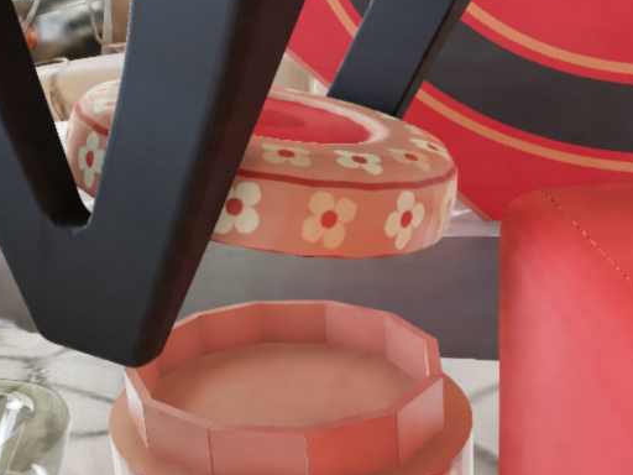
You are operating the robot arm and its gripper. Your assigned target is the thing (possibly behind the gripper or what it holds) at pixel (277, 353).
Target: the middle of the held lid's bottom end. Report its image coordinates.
(249, 182)
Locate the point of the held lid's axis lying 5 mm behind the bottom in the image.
(257, 142)
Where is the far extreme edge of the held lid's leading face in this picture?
(249, 139)
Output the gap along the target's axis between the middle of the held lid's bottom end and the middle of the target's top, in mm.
23
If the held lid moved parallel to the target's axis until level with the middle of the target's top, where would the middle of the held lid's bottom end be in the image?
(263, 353)
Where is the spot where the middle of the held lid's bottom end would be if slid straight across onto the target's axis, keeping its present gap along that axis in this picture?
(263, 181)
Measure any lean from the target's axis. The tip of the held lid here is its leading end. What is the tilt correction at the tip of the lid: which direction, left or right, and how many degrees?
Right, 15°
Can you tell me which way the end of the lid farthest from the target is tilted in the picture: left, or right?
Right
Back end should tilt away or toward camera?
away
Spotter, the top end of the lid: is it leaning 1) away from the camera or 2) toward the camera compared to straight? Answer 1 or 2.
2
